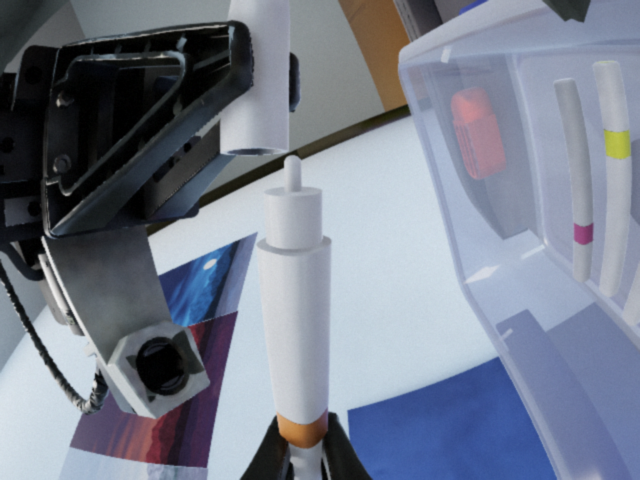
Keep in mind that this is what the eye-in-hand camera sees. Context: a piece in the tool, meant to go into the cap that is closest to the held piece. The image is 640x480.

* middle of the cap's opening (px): (254,151)
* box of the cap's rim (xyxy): [226, 148, 281, 154]
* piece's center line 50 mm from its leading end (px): (300,377)
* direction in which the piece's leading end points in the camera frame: [0.00, -0.94, -0.33]
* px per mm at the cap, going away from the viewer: 0.7
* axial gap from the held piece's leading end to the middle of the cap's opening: 1.8 mm
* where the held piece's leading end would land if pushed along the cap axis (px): (292,144)
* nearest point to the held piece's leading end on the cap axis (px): (254,160)
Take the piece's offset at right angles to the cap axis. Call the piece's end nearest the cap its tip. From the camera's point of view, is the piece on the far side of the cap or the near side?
The near side
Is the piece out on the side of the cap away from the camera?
No
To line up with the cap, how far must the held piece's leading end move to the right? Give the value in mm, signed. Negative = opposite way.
-7.1
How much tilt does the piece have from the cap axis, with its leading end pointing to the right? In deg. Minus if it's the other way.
-1.2
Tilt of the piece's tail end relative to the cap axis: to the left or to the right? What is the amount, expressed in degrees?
right, 1.2°
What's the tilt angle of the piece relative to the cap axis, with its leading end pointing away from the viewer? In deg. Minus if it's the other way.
-8.9
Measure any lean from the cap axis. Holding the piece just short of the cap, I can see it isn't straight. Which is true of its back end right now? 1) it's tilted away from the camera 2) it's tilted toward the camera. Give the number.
1
